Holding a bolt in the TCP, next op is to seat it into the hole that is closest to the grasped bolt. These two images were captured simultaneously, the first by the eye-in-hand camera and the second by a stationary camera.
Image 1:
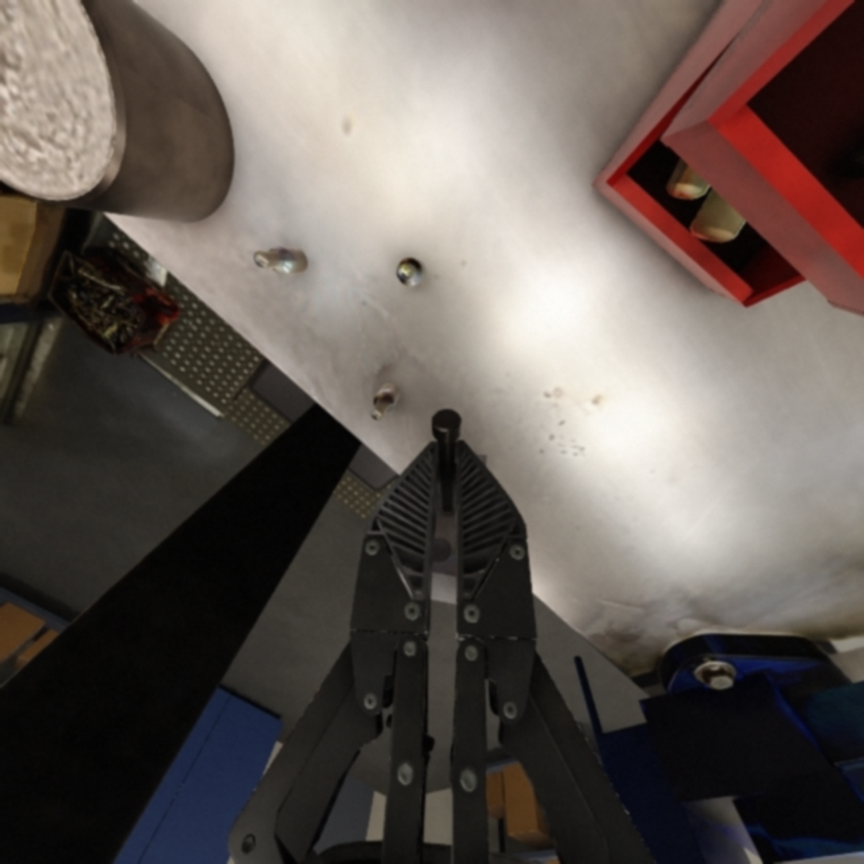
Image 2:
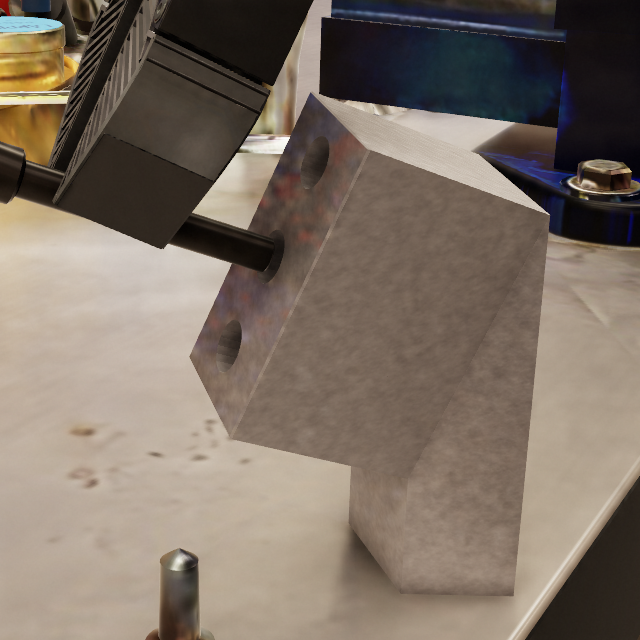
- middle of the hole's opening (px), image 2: (270, 256)
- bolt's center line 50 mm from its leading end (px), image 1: (446, 448)
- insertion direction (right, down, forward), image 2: [0.85, 0.24, 0.47]
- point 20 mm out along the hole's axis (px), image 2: (194, 233)
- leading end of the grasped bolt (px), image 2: (267, 255)

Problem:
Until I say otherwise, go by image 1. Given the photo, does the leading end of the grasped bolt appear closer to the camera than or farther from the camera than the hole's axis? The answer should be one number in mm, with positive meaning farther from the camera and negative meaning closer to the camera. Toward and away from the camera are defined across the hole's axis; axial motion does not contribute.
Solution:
-0.1
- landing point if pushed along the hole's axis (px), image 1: (447, 506)
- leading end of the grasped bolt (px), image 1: (447, 505)
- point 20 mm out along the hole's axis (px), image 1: (444, 486)
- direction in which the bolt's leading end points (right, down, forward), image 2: [0.88, 0.26, 0.41]
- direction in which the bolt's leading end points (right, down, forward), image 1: [0.04, 0.67, 0.74]
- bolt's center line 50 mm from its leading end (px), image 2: (64, 192)
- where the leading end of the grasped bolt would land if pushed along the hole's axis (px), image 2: (270, 256)
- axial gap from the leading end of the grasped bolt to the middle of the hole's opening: 0.8 mm
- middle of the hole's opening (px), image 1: (447, 506)
